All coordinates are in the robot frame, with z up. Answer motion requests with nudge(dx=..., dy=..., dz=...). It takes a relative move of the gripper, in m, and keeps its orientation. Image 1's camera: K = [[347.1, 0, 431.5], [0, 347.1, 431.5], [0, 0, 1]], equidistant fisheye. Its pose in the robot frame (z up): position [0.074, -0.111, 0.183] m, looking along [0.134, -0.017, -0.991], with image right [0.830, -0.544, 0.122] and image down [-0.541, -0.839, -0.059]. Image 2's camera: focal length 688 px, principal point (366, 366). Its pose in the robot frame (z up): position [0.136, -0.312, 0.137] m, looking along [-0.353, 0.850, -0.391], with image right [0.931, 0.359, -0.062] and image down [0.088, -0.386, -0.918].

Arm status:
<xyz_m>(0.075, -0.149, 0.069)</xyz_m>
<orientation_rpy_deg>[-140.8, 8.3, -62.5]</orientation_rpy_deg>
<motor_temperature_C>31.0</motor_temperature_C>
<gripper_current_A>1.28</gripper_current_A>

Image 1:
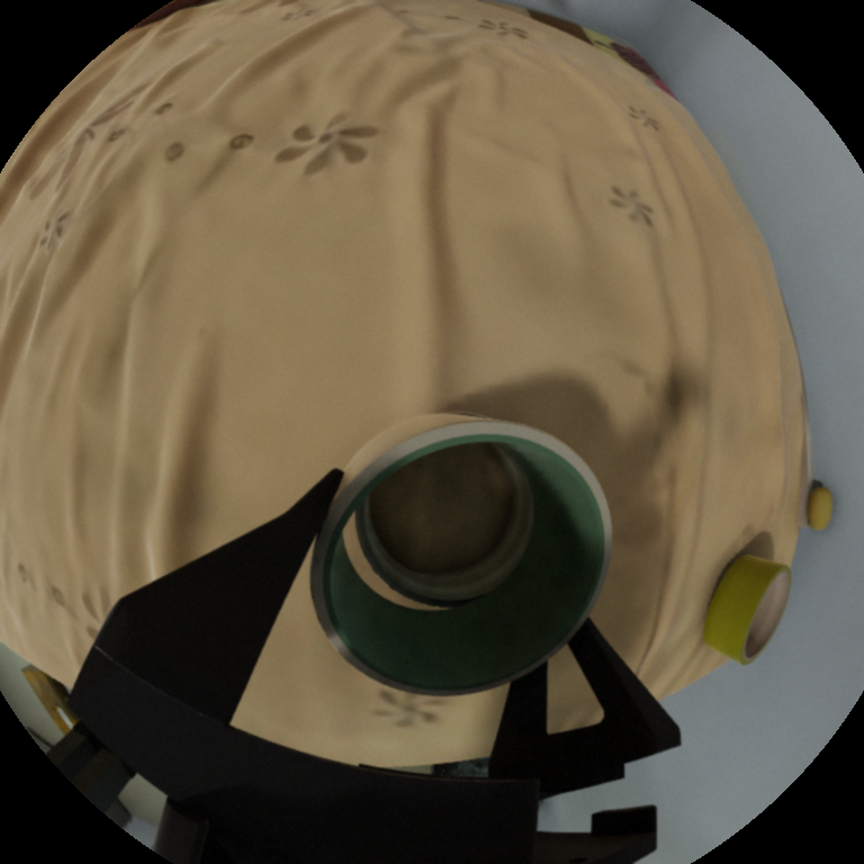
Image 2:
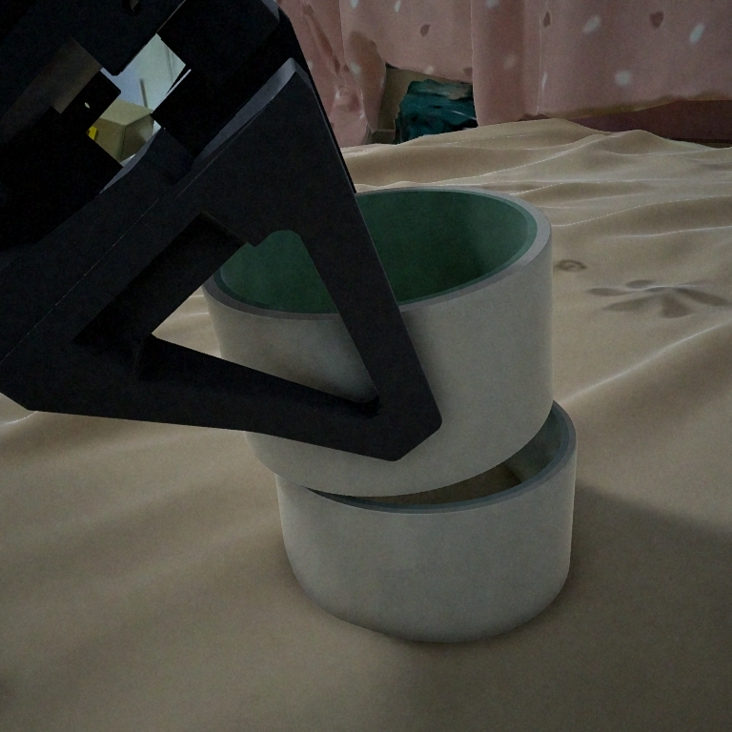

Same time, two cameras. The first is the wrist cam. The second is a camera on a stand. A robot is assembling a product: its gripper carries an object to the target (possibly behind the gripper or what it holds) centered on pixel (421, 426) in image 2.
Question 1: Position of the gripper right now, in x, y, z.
(0.075, -0.149, 0.069)

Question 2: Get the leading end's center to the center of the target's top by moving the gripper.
nudge(dx=0.008, dy=-0.001, dz=-0.009)

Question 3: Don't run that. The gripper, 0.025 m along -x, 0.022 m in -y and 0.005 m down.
nudge(dx=-0.025, dy=-0.022, dz=-0.005)
